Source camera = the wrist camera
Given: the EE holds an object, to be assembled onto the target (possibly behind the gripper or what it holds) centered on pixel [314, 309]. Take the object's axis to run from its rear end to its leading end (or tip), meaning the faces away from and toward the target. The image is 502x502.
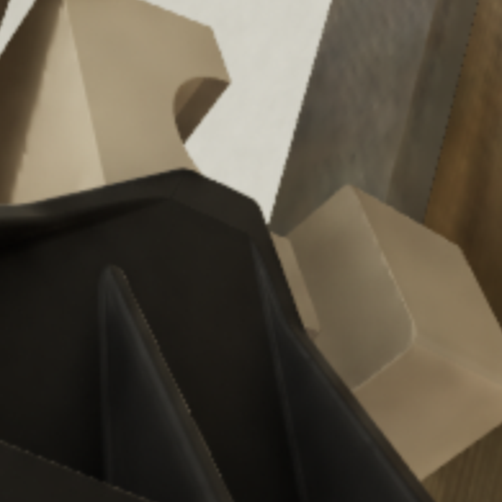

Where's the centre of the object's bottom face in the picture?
(205, 226)
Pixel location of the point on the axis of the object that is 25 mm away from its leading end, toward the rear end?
(57, 179)
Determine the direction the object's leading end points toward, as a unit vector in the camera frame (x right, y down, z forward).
[0.86, 0.34, 0.38]
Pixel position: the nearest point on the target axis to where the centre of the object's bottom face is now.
(209, 258)
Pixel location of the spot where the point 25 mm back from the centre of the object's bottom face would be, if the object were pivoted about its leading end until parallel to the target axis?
(79, 162)
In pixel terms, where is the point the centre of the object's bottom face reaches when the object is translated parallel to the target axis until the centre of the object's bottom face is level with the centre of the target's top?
(309, 279)
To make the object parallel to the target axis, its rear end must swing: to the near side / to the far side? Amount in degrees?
Near side, 9°
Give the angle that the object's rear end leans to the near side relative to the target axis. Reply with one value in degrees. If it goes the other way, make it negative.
-9
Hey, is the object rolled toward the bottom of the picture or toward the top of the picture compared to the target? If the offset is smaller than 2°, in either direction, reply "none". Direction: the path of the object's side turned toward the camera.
none
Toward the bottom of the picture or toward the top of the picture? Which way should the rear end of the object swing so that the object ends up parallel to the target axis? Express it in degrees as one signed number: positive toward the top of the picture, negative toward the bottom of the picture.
+8
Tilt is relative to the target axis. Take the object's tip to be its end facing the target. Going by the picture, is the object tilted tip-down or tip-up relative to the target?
tip-up
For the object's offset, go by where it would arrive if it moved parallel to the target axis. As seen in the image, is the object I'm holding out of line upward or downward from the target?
upward
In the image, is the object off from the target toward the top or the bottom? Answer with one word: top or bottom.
top
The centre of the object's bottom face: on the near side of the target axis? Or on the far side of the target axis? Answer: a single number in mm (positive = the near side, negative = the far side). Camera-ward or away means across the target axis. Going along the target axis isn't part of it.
-4
